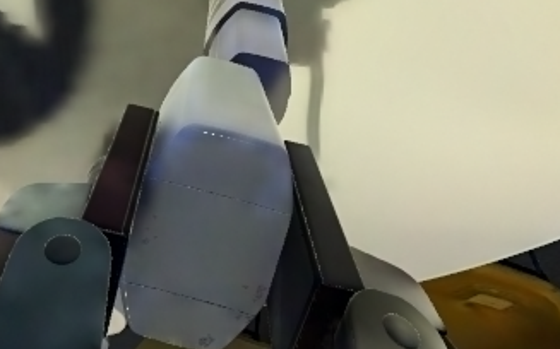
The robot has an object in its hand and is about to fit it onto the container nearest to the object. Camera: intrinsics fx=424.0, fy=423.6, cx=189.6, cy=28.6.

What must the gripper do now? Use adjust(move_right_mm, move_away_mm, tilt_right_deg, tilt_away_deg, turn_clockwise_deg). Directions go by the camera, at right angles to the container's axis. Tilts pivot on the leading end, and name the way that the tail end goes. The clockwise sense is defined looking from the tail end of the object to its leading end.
adjust(11.3, 3.0, -2, 19, 0)
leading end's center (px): (206, 135)
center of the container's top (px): (245, 107)
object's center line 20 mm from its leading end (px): (205, 174)
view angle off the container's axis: 41°
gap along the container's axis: 16 mm
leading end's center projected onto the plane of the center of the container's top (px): (209, 98)
